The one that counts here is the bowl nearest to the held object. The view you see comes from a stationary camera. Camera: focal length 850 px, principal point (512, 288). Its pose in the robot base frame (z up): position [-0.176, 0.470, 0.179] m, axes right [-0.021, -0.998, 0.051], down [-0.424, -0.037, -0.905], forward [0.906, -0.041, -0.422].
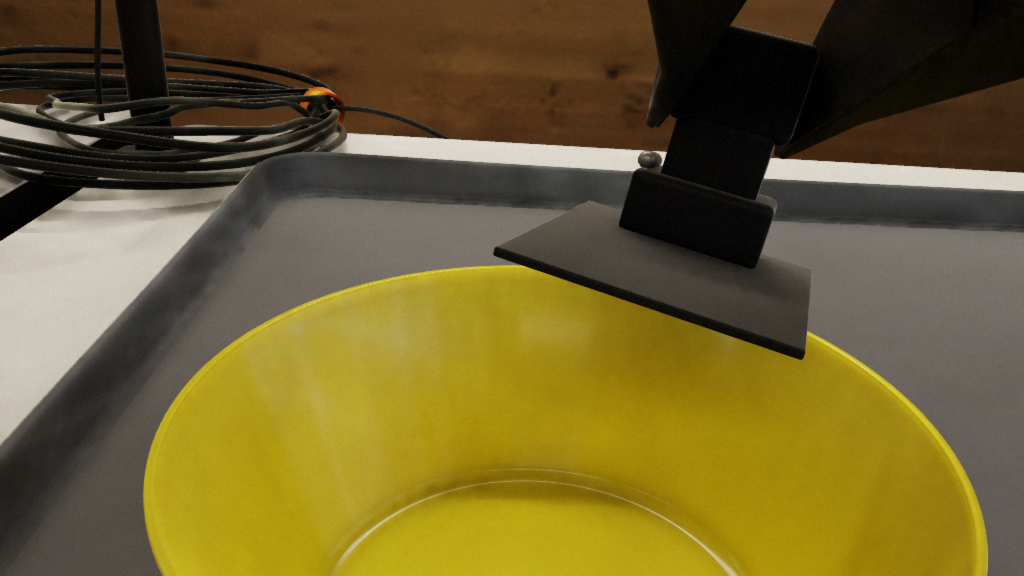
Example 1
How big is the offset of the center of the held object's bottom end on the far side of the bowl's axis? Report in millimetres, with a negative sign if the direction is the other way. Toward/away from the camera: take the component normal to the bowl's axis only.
12
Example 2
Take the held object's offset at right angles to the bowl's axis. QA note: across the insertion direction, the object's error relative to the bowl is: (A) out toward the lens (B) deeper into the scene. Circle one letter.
B
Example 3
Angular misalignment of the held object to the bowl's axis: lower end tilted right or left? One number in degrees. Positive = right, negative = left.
-9
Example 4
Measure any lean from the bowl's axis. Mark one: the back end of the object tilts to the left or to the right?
right
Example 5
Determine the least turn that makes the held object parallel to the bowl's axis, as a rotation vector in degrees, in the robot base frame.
[-11, -6, 0]
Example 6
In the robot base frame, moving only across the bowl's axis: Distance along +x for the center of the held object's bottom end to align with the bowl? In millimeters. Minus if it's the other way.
-8
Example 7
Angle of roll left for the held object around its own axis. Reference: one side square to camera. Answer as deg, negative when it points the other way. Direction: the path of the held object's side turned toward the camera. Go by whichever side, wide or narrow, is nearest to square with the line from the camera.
6
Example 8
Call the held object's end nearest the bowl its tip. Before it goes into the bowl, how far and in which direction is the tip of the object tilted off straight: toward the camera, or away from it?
8° toward the camera
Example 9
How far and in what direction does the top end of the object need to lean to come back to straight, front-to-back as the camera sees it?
8° toward the camera
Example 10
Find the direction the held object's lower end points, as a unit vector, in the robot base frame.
[-0.11, 0.19, -0.98]
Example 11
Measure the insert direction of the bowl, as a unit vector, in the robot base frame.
[0.00, 0.00, -1.00]
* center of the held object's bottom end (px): (671, 267)
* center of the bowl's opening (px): (560, 419)
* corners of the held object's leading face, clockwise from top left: (491, 255), (586, 206), (809, 276), (802, 361)
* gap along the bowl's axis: 35 mm
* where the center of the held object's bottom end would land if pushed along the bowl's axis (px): (652, 402)
